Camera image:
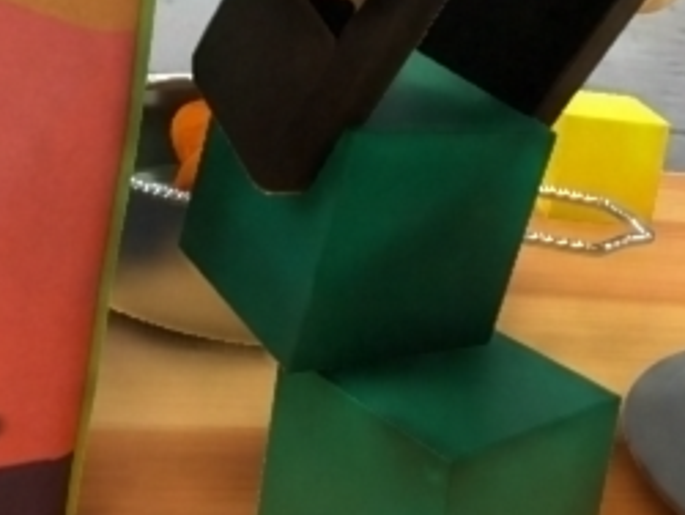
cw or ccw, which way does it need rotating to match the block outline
ccw

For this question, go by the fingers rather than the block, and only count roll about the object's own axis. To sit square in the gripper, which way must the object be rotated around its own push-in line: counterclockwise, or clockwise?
It must be rotated counterclockwise, by 6 degrees.

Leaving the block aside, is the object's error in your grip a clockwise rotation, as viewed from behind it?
Yes

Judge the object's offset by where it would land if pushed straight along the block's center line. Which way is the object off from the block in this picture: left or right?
left

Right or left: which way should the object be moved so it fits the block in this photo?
right

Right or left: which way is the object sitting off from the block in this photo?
left

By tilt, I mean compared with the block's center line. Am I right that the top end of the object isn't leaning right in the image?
No

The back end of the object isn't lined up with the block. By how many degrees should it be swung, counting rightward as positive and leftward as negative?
-7°

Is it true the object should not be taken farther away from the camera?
Yes

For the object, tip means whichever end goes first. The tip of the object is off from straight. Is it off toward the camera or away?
away
